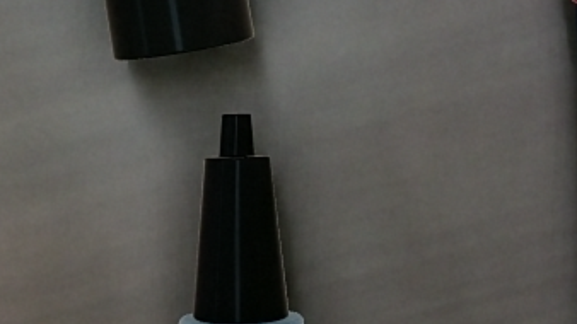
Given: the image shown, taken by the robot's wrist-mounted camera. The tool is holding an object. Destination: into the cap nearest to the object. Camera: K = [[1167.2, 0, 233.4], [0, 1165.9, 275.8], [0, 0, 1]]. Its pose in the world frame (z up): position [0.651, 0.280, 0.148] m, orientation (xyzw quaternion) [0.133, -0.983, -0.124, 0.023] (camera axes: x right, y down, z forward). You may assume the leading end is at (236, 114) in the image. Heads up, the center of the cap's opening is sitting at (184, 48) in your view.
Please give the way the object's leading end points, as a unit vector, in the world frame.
[0.29, -0.95, -0.12]

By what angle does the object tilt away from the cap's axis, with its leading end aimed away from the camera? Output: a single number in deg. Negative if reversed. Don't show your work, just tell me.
+6.9

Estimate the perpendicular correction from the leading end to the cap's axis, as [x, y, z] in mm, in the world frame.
[4.3, 2.0, 2.2]

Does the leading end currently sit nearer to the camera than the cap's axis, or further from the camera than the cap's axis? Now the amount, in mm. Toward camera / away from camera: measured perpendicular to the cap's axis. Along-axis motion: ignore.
Can't tell exactly from this view: somewhere between 2.0 mm nearer and 12.0 mm further. A closer look or another angle would help.

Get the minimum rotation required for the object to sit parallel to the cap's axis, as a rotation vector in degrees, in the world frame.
[-6, -3, 8]

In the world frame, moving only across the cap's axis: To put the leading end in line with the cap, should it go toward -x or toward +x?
+x

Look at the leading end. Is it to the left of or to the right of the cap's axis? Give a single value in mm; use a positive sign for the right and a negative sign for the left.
+4.8

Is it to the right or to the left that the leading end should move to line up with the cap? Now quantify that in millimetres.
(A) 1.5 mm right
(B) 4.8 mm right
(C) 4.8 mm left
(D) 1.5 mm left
C

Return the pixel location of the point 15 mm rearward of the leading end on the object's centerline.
(239, 237)

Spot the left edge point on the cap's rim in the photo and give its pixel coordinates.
(124, 58)

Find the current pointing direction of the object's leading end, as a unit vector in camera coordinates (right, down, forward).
[-0.02, -0.99, -0.13]

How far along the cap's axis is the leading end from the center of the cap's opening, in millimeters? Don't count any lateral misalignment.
8.8 mm

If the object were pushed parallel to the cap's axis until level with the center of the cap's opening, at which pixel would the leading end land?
(224, 41)
